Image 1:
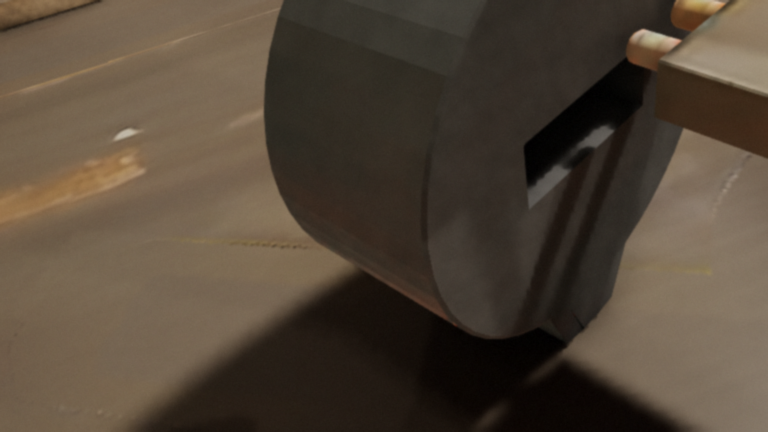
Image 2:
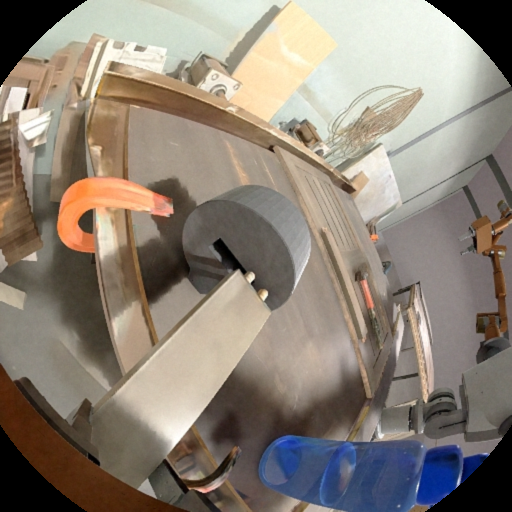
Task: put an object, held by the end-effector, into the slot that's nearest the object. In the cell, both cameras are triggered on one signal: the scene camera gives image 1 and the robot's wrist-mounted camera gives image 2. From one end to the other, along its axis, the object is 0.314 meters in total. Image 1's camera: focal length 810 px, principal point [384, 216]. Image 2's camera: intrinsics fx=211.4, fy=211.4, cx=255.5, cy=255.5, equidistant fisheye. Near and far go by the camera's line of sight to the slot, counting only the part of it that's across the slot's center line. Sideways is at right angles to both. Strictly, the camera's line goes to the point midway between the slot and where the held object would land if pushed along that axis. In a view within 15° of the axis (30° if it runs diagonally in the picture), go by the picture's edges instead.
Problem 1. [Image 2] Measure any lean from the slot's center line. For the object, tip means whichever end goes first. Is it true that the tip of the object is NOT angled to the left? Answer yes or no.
yes
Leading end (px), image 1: [656, 27]
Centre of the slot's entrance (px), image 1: [588, 123]
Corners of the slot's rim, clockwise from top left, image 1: [523, 145], [644, 41], [642, 105], [528, 209]
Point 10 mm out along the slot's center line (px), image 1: [623, 135]
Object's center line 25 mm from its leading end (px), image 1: [752, 54]
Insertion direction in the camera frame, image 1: [-0.70, -0.37, 0.61]
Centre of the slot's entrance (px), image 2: [231, 264]
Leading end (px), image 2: [257, 283]
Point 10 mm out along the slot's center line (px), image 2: [225, 270]
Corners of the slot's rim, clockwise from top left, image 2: [208, 246], [220, 237], [255, 282], [241, 288]
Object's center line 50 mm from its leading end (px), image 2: [225, 322]
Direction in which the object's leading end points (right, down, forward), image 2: [0.47, -0.48, 0.74]
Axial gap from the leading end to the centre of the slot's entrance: 2.4 mm
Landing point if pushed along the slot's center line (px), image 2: [259, 281]
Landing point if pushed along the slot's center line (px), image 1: [647, 24]
